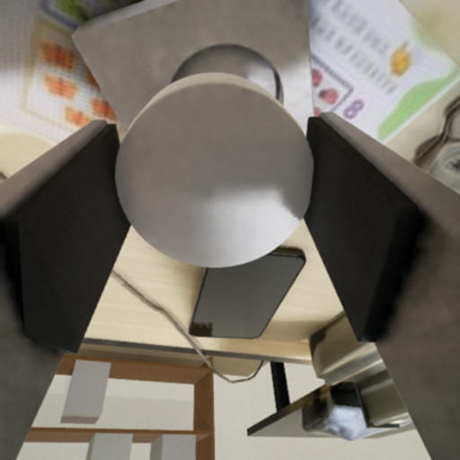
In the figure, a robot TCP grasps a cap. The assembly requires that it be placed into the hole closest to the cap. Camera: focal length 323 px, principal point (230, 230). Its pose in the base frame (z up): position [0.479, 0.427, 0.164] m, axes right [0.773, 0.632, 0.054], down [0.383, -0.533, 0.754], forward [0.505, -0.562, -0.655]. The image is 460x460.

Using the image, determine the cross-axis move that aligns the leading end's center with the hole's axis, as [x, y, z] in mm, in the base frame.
[13.3, -6.7, 0.0]
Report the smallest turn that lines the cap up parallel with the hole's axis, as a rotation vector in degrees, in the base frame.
[13, 11, 0]
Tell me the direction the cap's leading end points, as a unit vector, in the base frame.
[0.19, -0.23, -0.96]
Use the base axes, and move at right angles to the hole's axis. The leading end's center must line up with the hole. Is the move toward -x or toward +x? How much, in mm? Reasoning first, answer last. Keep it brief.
Move to the right ≈ 5.5 mm, along [0.75, 0.66, 0.00]
Move away from the viewer ≈ 13.9 mm, along [0.66, -0.75, 0.00]
x: 5.5 × 0.75 + 13.9 × 0.66 = 13.3 mm
Final answer: +x, 13.3 mm
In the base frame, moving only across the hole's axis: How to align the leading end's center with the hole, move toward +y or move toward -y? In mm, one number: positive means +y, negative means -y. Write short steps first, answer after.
Move to the right ≈ 5.5 mm, along [0.75, 0.66, 0.00]
Move away from the viewer ≈ 13.9 mm, along [0.66, -0.75, 0.00]
y: 5.5 × 0.66 + 13.9 × -0.75 = -6.8 mm
Final answer: -6.8
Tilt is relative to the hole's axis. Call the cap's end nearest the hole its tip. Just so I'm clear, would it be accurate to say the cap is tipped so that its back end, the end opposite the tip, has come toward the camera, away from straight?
Yes
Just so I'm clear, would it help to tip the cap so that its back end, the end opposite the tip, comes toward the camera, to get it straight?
No
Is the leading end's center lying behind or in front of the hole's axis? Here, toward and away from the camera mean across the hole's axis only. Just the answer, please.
In front
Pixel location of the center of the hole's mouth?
(226, 106)
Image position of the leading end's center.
(215, 164)
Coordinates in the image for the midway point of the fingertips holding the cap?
(216, 168)
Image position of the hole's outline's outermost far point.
(228, 154)
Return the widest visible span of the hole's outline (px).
117 px
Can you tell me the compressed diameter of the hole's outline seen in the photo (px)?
110 px
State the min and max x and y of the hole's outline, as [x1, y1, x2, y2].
[167, 43, 283, 154]
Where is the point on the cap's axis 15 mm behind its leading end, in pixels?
(216, 183)
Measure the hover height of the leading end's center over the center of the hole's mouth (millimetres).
61.4 mm
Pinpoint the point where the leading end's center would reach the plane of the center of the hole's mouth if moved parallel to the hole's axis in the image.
(212, 77)
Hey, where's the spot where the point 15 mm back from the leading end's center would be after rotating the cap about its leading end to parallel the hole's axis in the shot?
(216, 197)
